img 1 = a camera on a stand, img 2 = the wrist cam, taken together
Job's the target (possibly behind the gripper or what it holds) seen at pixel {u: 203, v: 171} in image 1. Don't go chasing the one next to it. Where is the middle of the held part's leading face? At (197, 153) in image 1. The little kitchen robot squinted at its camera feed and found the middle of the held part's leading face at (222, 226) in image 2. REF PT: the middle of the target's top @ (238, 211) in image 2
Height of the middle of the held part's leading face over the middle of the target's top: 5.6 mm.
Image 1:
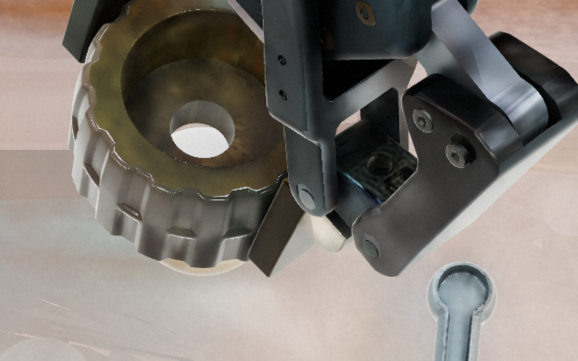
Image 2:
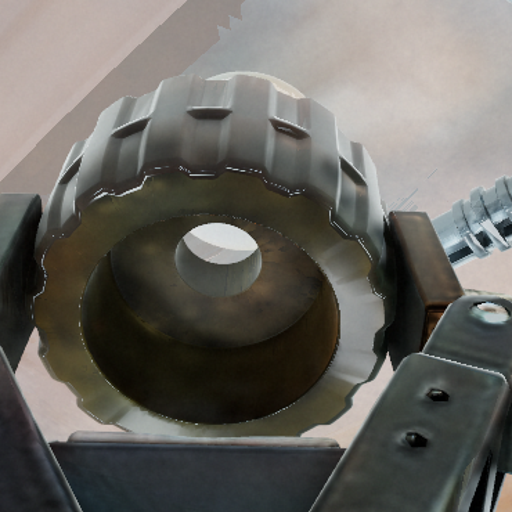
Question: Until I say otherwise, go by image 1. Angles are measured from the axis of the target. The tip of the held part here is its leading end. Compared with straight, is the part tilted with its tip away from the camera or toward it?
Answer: It's tilted with its tip toward the camera.
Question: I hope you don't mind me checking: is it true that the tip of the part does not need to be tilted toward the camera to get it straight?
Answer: Yes
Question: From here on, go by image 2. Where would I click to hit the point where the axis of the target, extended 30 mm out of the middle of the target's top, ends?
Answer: (225, 315)
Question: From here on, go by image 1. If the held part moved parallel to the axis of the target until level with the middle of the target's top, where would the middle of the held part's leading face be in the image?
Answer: (197, 163)
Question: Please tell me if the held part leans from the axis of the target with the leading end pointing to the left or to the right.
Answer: left
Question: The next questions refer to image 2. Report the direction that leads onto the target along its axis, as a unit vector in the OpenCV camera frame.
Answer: [0.02, -0.61, 0.80]
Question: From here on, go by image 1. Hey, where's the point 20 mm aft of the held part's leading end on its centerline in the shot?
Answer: (206, 112)
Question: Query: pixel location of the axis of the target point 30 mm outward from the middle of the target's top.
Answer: (204, 115)
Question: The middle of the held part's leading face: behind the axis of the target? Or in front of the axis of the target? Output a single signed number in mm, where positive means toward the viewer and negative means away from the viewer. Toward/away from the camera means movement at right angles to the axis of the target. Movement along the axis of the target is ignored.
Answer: -2
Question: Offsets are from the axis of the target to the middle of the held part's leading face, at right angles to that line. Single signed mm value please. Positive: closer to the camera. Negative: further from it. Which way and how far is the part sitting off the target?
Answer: -2
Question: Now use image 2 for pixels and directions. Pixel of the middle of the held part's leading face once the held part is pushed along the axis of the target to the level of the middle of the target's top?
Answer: (224, 209)
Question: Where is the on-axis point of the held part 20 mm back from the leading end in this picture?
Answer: (215, 286)
